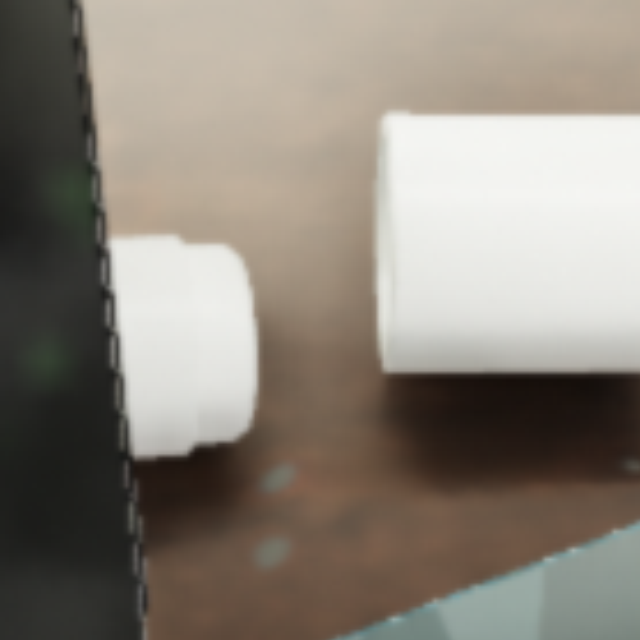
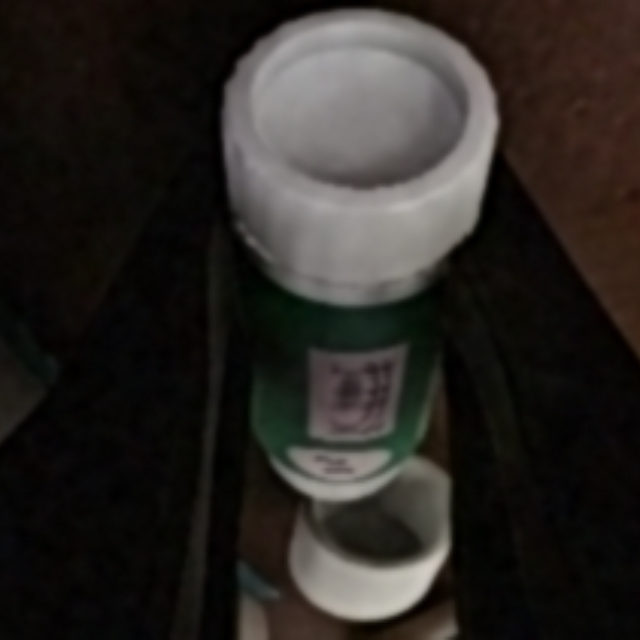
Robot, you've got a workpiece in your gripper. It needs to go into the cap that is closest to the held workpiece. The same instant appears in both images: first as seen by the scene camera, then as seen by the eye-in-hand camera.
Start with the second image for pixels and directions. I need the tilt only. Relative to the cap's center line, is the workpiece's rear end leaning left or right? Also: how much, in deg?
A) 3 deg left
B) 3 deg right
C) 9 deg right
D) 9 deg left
A
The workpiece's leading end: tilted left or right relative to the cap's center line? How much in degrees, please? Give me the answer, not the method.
3 deg right
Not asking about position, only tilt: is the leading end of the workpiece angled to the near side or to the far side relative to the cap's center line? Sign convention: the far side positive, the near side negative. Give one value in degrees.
10
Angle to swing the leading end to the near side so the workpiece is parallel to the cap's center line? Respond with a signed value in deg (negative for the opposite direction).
10
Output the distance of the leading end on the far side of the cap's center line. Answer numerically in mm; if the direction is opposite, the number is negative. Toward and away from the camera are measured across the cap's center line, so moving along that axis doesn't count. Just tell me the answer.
1.3
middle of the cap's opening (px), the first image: (383, 243)
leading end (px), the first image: (238, 342)
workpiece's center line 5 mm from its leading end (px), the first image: (173, 345)
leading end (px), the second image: (336, 447)
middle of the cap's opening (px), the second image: (382, 505)
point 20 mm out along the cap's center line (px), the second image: (407, 438)
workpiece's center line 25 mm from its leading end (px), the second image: (342, 373)
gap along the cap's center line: 10.9 mm
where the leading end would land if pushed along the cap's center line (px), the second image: (327, 483)
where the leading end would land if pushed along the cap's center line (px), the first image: (382, 341)
